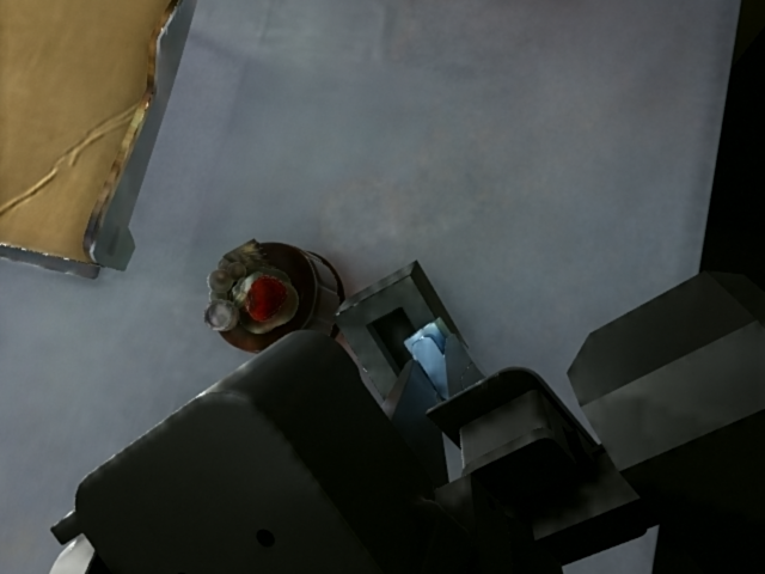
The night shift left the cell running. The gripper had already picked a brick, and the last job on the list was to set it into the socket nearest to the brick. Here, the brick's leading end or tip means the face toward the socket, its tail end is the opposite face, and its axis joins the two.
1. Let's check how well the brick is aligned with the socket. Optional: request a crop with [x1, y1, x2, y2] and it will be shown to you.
[290, 210, 580, 500]
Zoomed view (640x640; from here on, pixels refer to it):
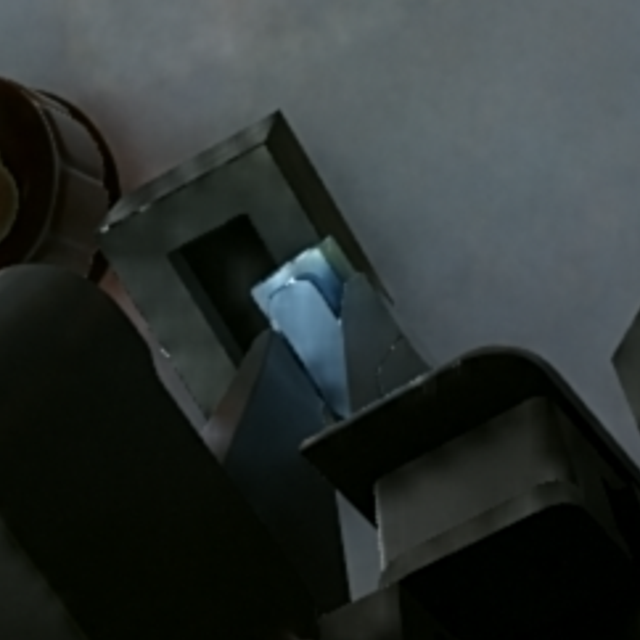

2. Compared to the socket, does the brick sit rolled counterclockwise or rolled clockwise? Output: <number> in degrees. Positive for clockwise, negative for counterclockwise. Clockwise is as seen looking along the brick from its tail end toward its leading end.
-6

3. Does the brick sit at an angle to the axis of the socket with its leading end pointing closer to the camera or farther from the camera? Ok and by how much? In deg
4 deg farther

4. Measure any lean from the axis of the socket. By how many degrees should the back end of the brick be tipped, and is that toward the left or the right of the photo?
12°, toward the right.

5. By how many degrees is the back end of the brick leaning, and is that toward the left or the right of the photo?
12°, toward the left.

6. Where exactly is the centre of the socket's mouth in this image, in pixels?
(249, 306)

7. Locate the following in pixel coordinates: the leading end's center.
(343, 326)

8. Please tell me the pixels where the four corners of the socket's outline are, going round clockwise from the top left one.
(165, 254), (245, 212), (333, 358), (252, 396)

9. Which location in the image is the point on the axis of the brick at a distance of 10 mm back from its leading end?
(330, 342)

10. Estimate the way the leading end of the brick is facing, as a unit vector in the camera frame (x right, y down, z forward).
[0.35, -0.15, 0.92]

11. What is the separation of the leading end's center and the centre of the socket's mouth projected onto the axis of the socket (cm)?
0.42

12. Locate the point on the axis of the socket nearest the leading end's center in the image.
(246, 314)

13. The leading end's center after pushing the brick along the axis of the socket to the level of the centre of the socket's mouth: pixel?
(344, 318)
